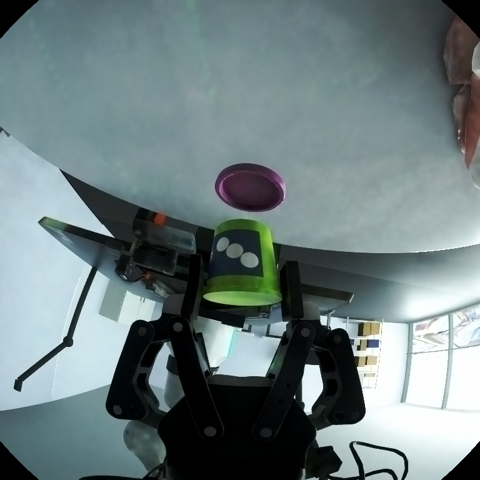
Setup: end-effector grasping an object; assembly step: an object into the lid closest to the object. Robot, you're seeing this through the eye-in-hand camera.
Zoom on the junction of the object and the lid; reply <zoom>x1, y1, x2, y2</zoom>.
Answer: <zoom>160, 150, 340, 330</zoom>
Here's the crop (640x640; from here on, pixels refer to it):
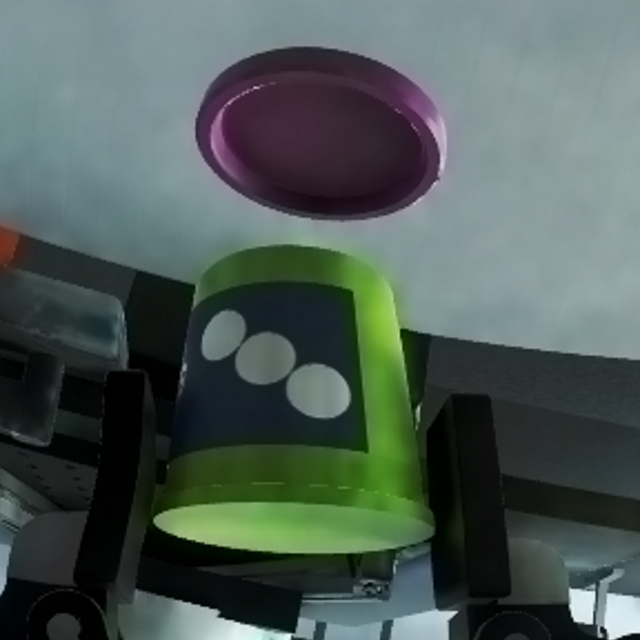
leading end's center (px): (293, 292)
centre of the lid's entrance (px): (317, 155)
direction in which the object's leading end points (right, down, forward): [0.04, -0.89, 0.45]
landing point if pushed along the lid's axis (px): (316, 184)
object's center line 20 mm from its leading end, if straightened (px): (273, 387)
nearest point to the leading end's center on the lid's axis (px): (293, 267)
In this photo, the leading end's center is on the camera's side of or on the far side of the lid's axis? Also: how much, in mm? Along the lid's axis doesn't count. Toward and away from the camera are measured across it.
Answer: 9 mm to the far side
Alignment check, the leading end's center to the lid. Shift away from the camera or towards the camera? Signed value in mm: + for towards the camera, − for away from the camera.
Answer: 9
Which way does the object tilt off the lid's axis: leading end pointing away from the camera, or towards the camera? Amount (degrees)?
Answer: 1.1° away
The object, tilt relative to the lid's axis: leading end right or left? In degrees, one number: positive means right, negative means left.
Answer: -8.3
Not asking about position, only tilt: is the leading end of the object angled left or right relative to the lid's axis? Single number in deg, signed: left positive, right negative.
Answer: 8.3
